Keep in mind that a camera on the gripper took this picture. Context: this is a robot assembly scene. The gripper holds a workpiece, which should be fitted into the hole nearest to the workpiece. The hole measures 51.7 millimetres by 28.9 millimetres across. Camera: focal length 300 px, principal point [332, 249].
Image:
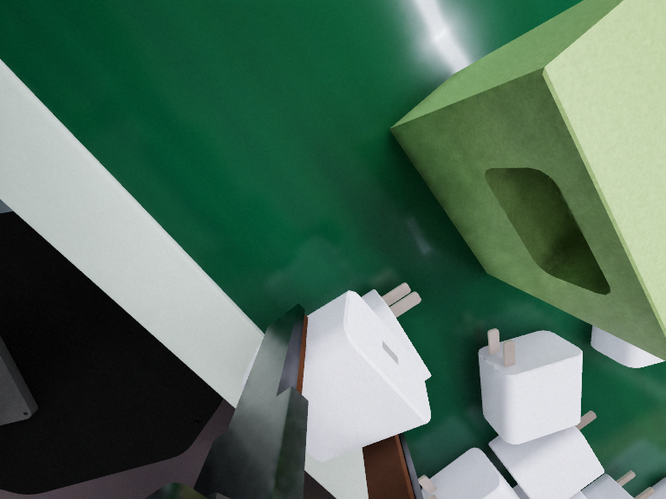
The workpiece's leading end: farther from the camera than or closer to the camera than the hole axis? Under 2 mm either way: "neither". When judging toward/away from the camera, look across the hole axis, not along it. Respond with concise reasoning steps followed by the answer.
Leading end at [390, 352], hole at [543, 230]
Gap along the axis ≈ 65.8 mm
Pushed straight in, it lands at [533, 235]
Its miss has a component of 10.7 px farther from the camera
Scale that way ≈ 1.41 px/mm
Offset = 10.7 / 1.41 = 7.6 mm
Answer: Farther
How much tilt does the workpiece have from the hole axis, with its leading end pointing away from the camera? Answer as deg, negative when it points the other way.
-16
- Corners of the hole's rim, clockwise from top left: [478, 168], [548, 167], [617, 301], [540, 271]
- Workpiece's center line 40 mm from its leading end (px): [308, 392]
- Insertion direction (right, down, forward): [0.76, -0.64, -0.04]
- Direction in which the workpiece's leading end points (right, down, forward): [0.77, -0.53, -0.35]
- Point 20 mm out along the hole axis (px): [496, 269]
